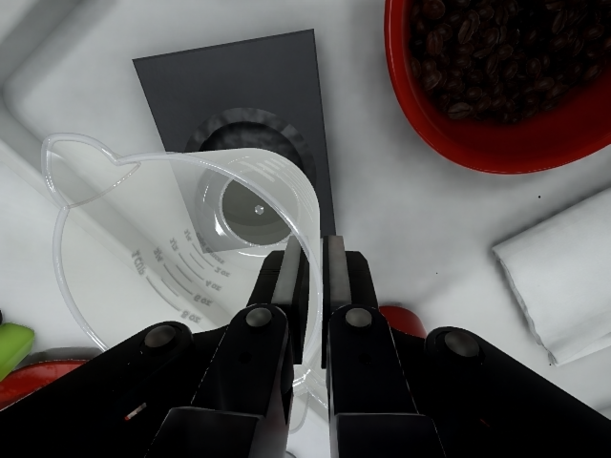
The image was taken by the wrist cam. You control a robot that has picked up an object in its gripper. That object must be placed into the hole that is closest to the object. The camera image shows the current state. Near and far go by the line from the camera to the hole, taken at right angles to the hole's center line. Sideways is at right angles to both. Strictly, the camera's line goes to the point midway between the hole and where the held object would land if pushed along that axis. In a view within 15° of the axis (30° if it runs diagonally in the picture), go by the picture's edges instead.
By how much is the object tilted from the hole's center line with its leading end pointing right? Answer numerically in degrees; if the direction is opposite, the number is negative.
10
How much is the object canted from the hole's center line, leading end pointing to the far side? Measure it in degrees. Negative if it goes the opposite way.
4
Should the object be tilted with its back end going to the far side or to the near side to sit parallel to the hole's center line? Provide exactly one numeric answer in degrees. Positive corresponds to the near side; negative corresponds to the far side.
-4
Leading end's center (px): (259, 209)
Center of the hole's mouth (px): (250, 178)
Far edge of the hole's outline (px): (235, 223)
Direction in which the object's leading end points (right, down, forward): [0.12, -0.36, 0.93]
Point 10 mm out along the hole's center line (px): (248, 183)
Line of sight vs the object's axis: 23°
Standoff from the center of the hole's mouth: 41.6 mm
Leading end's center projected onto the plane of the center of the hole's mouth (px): (267, 183)
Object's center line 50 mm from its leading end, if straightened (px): (245, 261)
